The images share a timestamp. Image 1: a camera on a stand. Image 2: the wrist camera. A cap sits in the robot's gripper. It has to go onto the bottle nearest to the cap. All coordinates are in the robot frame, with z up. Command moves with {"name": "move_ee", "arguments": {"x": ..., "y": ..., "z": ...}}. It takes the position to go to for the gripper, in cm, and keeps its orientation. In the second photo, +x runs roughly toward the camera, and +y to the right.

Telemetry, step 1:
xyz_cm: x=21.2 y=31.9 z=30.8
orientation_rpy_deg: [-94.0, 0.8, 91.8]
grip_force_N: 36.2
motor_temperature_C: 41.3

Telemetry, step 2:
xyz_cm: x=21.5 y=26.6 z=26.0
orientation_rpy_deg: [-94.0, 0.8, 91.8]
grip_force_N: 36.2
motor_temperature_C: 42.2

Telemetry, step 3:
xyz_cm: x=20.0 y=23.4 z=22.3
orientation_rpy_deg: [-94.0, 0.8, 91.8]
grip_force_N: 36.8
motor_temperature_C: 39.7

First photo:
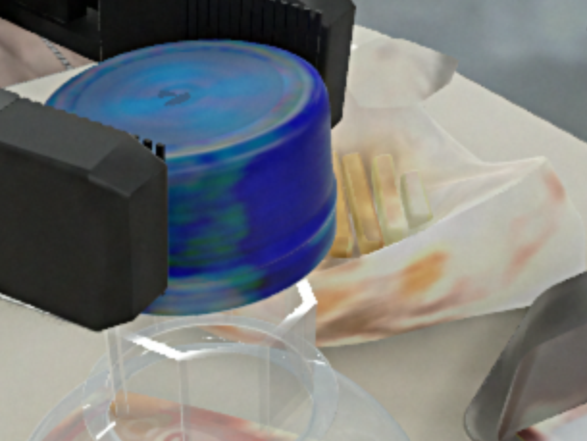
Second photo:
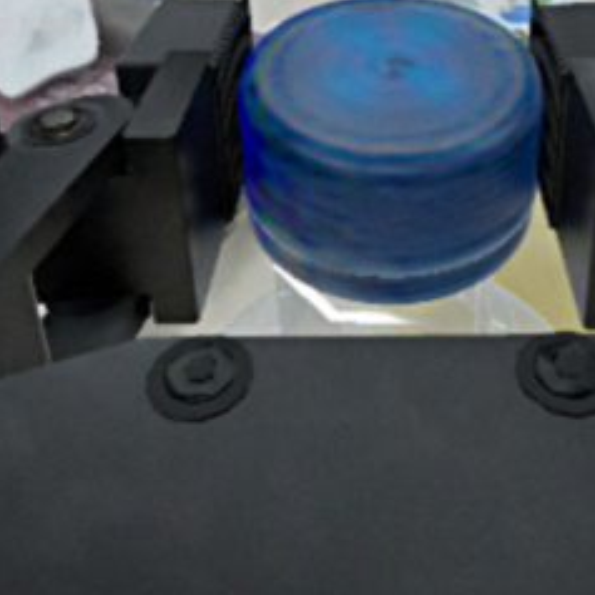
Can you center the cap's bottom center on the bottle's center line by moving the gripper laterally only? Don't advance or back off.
{"name": "move_ee", "arguments": {"x": 20.0, "y": 23.4, "z": 22.3}}
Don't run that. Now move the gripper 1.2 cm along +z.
{"name": "move_ee", "arguments": {"x": 20.0, "y": 23.4, "z": 23.5}}
